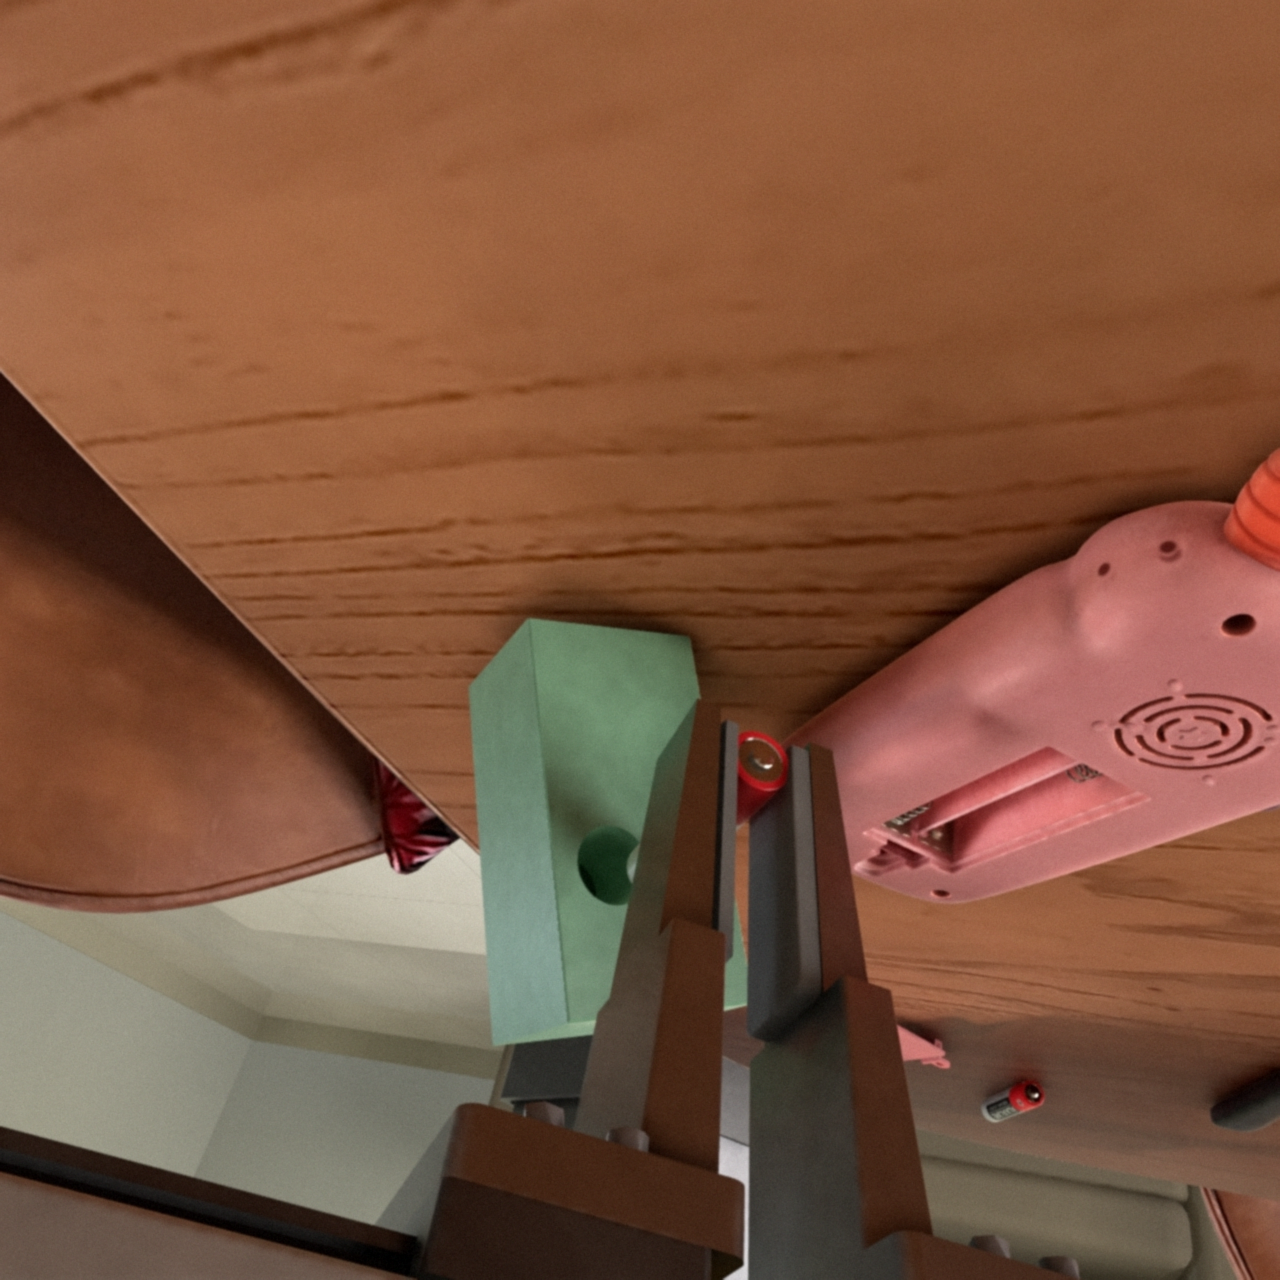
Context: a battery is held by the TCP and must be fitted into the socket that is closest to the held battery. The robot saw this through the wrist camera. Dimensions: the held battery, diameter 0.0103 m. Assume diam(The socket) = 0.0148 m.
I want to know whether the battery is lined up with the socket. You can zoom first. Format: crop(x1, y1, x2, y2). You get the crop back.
crop(520, 740, 760, 980)
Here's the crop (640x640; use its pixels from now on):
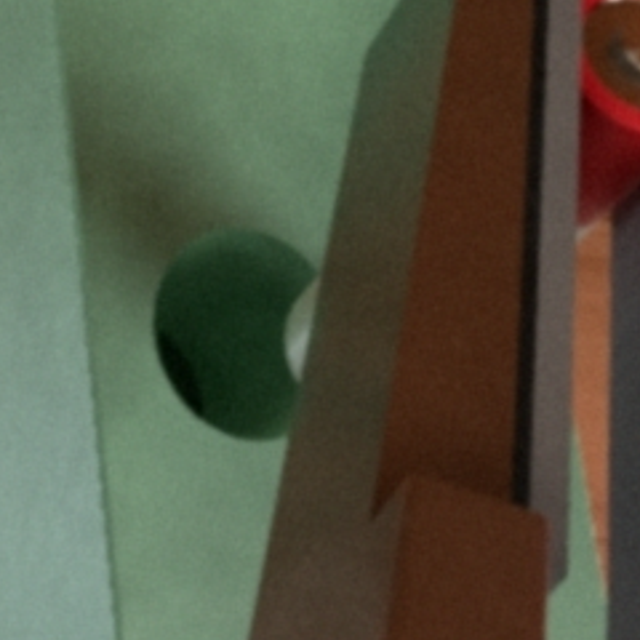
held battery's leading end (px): [351, 352]
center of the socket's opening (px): [249, 332]
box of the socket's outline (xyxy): [153, 228, 343, 440]
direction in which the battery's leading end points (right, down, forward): [-0.37, 0.57, 0.73]
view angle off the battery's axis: 33 deg
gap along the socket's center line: 3.5 mm
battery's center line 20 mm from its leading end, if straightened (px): [505, 274]
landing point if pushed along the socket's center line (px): [327, 365]
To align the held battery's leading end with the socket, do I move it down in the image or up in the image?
up
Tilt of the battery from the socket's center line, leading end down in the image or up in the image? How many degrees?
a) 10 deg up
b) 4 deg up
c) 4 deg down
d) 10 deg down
d
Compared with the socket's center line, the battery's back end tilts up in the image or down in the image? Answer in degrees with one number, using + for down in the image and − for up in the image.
-10
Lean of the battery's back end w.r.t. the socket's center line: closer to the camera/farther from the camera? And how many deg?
1 deg closer
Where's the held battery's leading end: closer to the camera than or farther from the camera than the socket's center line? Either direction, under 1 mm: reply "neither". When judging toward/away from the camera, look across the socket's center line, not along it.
farther
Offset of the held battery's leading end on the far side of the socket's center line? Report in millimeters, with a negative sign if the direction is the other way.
4.4
